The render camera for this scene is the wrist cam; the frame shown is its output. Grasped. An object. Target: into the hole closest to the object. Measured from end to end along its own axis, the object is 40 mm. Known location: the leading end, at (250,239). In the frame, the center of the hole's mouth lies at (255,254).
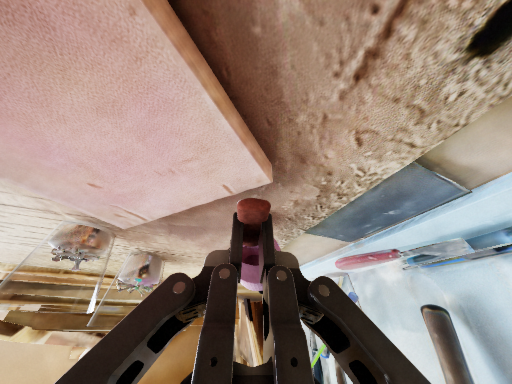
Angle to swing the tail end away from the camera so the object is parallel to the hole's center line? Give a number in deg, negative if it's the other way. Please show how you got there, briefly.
If it were straight, the object would be seen about 23° from end-on
It's seen about 30° from end-on
Its tail end leans 30 - 23 = 7° farther from the camera, so its leading end points closer to the camera
=> -7
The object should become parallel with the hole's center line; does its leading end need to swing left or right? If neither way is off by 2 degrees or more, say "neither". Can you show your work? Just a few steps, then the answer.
Leading end at (250,239)
30 mm back along its center line: (252,214)
If it were straight, that would be at (245,220)
The difference has a component of 8.2 px right
At about 1.64 px/mm, that's 8.2 / 1.64 = 5.0 mm
Its tail end leans asin(5.0 / 30) = 10° that way, so its leading end points left
=> Right
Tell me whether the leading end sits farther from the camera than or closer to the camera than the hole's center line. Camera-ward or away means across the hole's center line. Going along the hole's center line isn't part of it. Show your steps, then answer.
Leading end at (250,239), hole at (255,254)
Gap along the axis ≈ 7.3 mm
Pushed straight in, it lands at (251,243)
Its miss has a component of 11.8 px farther from the camera
Scale that way ≈ 1.31 px/mm
Offset = 11.8 / 1.31 = 9.0 mm
=> Farther
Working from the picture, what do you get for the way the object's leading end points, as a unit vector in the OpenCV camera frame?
[-0.08, 0.70, 0.71]
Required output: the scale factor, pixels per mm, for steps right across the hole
1.4
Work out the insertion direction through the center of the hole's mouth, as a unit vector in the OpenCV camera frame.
[0.06, 0.60, 0.80]
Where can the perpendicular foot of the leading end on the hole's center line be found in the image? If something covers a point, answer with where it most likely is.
(254,251)
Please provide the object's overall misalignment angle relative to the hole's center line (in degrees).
11 degrees
